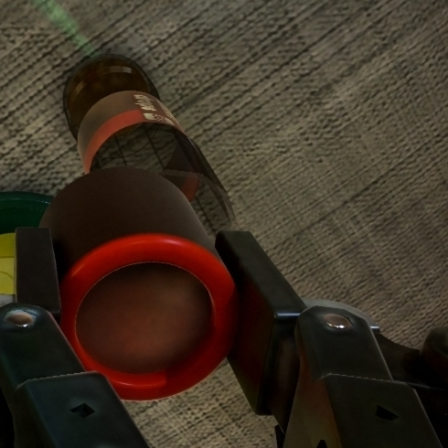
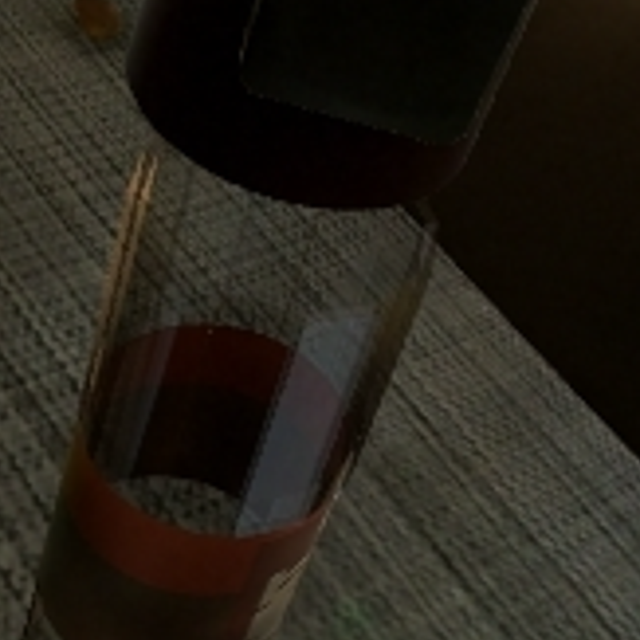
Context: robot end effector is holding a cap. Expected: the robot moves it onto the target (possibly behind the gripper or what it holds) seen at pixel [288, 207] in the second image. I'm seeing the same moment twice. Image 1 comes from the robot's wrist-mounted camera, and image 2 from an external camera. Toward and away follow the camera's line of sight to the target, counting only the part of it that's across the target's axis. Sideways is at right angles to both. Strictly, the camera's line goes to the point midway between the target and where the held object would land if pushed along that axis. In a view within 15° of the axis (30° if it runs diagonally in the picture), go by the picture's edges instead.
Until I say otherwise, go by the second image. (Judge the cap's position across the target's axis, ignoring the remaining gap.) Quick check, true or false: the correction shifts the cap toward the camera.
True
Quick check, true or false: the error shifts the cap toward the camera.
False
